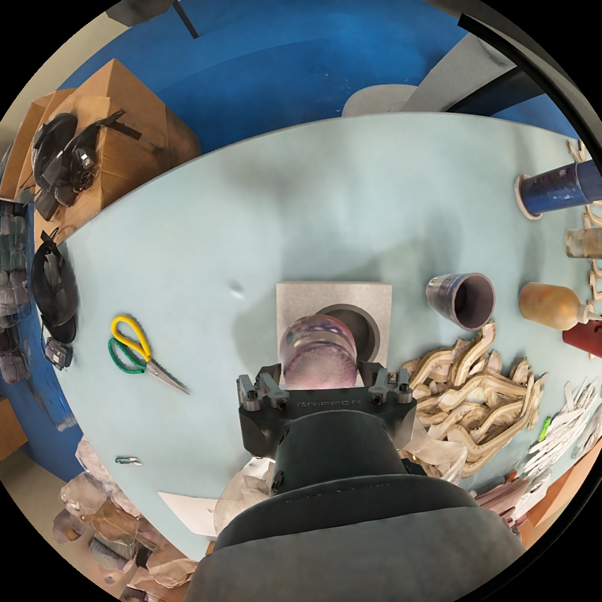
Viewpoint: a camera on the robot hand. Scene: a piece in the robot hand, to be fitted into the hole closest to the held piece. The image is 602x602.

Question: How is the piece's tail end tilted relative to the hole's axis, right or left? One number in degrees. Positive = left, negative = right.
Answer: -3

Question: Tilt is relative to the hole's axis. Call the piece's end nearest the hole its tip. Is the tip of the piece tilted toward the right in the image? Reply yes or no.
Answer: no

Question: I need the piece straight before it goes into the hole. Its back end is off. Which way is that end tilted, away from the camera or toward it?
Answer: Away from the camera.

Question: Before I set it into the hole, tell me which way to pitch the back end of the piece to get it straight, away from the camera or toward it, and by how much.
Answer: Toward the camera by 4°

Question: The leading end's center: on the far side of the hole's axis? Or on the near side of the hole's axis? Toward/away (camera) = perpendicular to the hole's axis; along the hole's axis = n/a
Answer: near side

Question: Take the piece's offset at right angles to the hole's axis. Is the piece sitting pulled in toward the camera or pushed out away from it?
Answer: Pulled in toward the camera, 7.6 mm.
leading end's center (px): (317, 351)
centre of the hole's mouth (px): (341, 343)
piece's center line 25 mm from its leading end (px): (318, 361)
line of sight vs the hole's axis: 19 degrees
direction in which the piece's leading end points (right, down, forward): [0.01, -0.20, 0.98]

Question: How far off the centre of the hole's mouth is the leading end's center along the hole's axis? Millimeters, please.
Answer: Hard to tell at this size: roughly 8 to 39 mm. A closer look would settle it.
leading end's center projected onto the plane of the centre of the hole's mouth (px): (317, 341)
